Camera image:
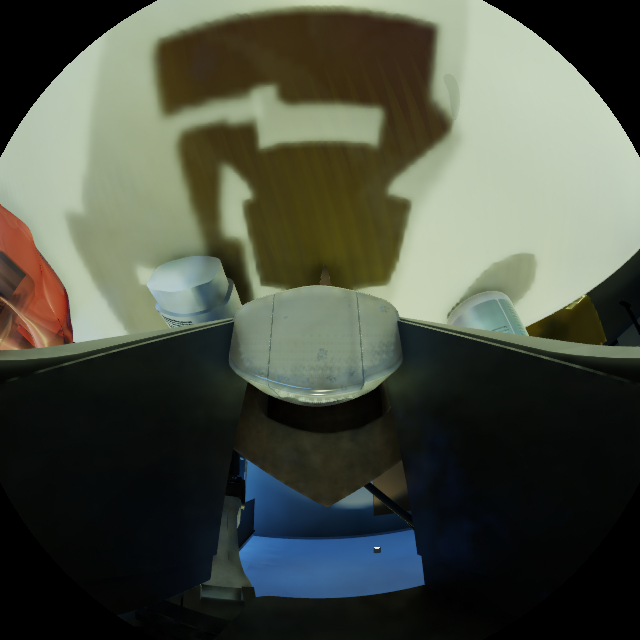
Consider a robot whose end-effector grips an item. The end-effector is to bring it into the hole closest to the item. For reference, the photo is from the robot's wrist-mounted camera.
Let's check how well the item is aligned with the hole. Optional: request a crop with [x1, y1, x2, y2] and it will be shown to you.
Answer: [250, 260, 510, 520]
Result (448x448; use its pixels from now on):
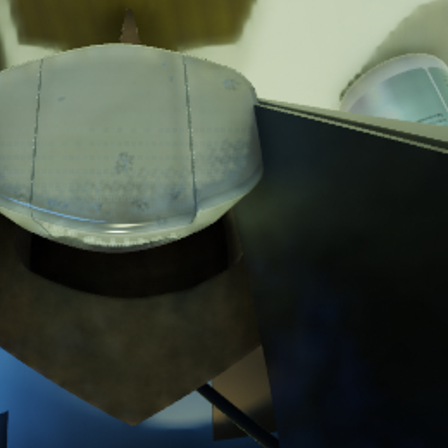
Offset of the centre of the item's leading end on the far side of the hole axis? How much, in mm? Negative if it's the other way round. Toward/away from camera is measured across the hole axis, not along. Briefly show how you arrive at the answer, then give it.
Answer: Leading end at [115, 176], hole at [130, 221]
Gap along the axis ≈ 4.1 mm
Pushed straight in, it lands at [115, 185]
Its miss has a component of 35.2 px to the far side
Scale that way ≈ 4.42 px/mm
Offset = 35.2 / 4.42 = 8.0 mm
Final answer: +8.0
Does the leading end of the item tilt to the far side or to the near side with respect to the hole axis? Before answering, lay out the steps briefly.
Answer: Leading end at [115, 176]
20 mm back along its center line: [112, 142]
If it were straight, that would be at [113, 118]
The difference has a component of 22.7 px to the near side
At about 5.2 px/mm, that's 22.7 / 5.2 = 4.4 mm
Its tail end leans asin(4.4 / 20) = 13° that way, so its leading end points to the far side
Final answer: far side
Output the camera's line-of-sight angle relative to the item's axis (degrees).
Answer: 15
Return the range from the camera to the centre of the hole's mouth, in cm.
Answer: 8.6 cm
